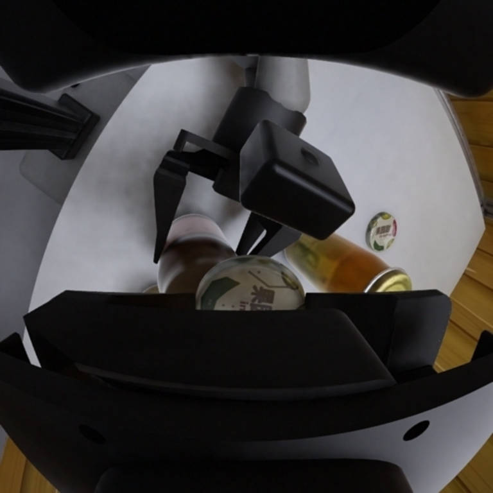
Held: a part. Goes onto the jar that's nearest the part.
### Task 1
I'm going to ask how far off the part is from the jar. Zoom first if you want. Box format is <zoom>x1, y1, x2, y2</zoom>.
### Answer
<zoom>140, 170, 360, 390</zoom>
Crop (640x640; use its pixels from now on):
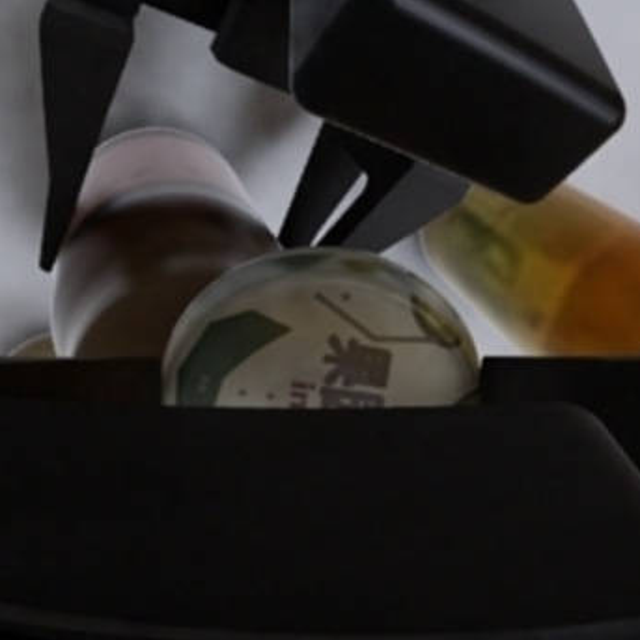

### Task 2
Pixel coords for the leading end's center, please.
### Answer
[321, 395]

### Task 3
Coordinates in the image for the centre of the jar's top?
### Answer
[197, 400]

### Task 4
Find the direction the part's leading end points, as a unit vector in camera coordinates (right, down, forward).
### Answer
[0.01, -0.29, 0.96]

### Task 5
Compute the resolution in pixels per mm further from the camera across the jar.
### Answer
4.0

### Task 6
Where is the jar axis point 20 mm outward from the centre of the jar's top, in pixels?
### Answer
[213, 460]

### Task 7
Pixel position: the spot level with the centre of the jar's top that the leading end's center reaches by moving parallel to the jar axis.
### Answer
[295, 347]

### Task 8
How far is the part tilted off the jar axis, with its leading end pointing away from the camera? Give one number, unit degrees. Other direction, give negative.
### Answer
9

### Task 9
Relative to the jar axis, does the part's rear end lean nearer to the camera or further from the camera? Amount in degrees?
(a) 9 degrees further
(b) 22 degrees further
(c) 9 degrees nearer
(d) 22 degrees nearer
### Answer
c

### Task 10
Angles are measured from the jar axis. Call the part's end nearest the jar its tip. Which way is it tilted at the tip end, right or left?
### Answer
right

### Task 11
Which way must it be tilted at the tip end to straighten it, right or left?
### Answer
left

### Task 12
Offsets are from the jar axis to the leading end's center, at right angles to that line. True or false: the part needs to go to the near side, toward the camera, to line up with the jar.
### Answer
False

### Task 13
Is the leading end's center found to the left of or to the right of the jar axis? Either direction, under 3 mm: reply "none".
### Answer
Right
